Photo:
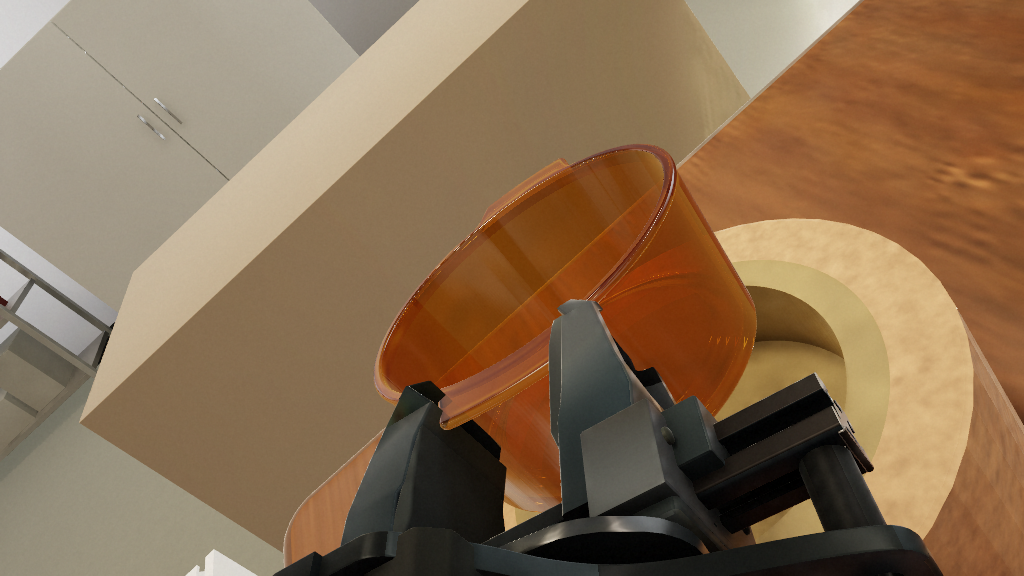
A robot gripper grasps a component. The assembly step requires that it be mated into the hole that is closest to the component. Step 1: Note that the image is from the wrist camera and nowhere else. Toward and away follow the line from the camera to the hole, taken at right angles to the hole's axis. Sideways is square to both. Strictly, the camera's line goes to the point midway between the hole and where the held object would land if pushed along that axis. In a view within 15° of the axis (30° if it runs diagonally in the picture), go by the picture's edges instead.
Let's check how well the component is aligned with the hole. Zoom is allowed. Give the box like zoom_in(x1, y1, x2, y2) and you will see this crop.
zoom_in(450, 6, 1020, 576)
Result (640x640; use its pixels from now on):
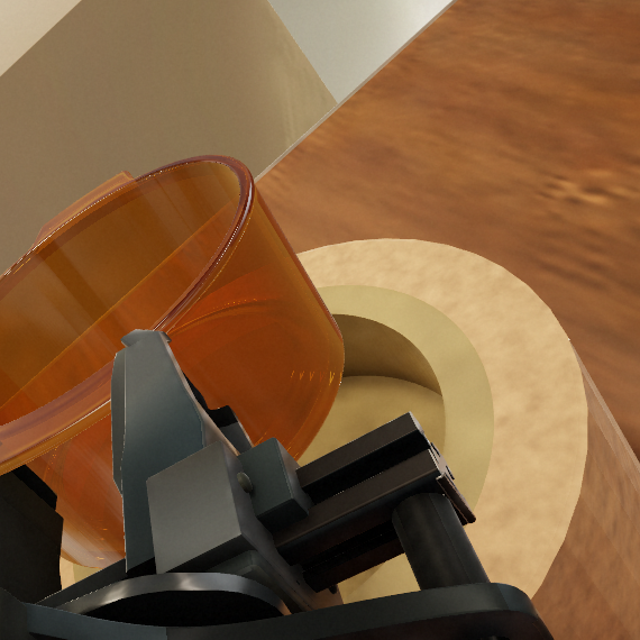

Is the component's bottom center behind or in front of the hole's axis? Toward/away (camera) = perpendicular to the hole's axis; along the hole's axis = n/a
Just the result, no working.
Behind

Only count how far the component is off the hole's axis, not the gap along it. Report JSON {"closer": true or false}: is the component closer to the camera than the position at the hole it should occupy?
{"closer": false}

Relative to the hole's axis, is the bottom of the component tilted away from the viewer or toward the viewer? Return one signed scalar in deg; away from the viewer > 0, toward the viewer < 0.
-7
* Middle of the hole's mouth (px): [255, 461]
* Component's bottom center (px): [182, 422]
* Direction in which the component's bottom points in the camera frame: [0.60, 0.72, 0.35]

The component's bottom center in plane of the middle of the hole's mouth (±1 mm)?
No
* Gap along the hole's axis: 14 mm
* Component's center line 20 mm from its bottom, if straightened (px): [128, 366]
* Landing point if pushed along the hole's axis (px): [217, 459]
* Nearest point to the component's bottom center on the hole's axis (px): [219, 422]
